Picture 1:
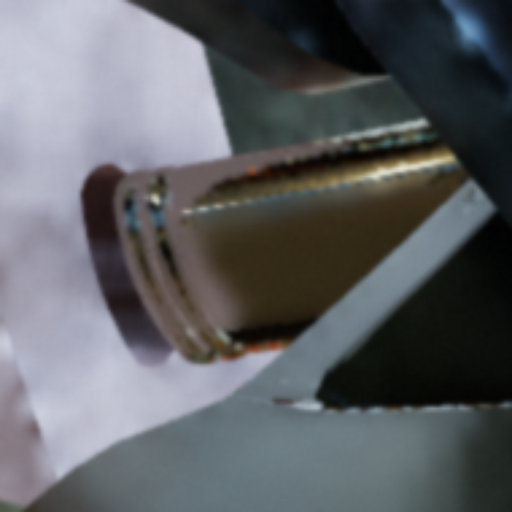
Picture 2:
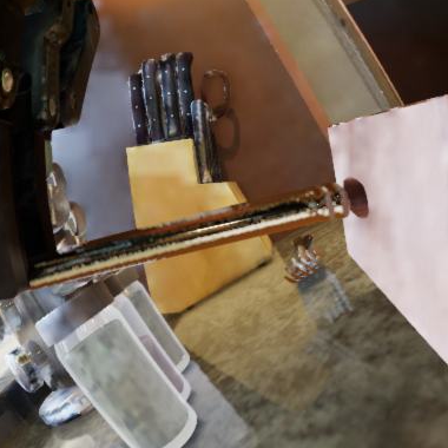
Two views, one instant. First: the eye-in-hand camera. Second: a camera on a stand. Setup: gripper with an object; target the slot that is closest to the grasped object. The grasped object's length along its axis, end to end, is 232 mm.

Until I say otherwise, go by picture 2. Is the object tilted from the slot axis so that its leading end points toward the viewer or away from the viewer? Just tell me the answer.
away

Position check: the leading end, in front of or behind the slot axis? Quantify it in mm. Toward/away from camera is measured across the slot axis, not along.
0 mm

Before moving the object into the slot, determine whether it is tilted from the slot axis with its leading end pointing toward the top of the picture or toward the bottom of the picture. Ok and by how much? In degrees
up, 1 deg

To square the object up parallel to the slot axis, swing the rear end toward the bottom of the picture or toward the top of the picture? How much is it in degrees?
up, 1 deg

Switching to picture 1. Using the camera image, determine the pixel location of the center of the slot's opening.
(131,267)

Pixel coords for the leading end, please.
(153,271)

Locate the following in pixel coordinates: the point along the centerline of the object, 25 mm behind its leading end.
(345,238)

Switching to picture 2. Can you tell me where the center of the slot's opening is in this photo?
(354,197)

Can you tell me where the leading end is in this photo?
(340,198)

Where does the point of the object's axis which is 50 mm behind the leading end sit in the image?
(132,247)

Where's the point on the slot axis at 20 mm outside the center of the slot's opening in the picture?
(272,213)

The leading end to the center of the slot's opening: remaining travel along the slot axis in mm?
3 mm

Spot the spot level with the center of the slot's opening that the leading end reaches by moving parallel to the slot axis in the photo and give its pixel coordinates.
(354,195)

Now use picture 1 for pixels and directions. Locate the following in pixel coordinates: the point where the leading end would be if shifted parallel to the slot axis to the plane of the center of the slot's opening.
(129,270)

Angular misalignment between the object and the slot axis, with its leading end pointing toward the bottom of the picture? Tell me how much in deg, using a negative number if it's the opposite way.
7

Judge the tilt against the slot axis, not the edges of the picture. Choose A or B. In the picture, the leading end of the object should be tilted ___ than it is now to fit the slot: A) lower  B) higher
B
